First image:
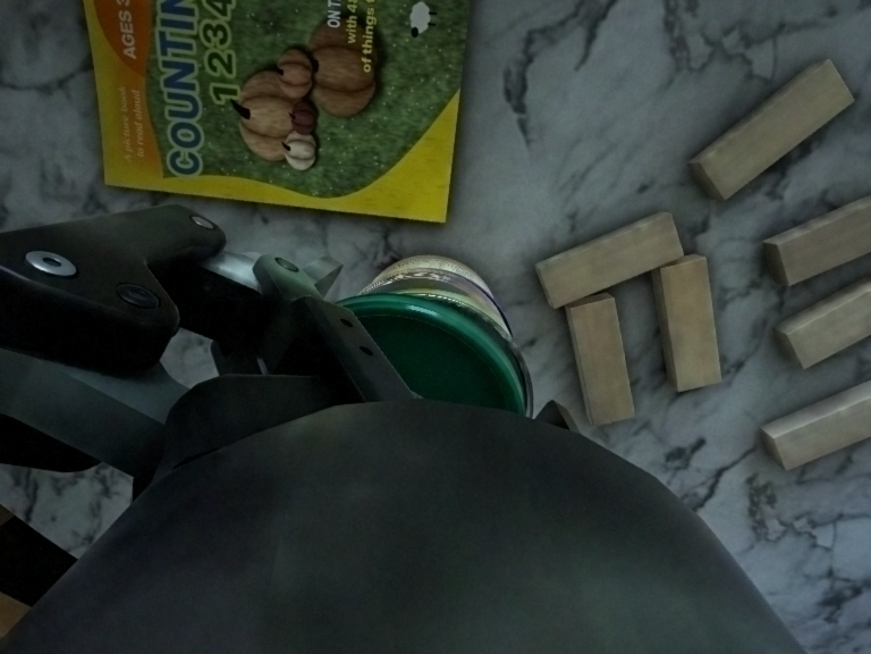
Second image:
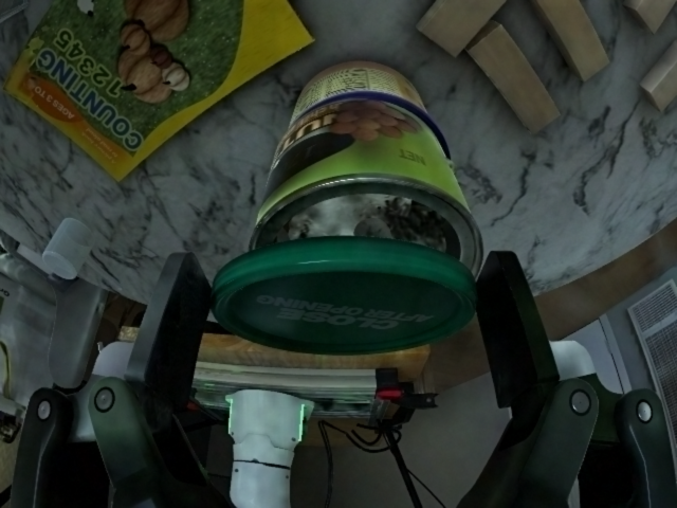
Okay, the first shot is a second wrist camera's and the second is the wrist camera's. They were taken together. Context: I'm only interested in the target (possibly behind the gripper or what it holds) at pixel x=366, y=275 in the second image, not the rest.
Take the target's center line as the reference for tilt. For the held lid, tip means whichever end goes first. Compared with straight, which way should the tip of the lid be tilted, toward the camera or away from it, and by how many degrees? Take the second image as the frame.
Away from the camera, 11°
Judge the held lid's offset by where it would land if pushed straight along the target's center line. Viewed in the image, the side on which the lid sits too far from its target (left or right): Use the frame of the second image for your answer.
Left
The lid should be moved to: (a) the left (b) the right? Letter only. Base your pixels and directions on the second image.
b
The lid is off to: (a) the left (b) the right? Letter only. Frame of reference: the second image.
a
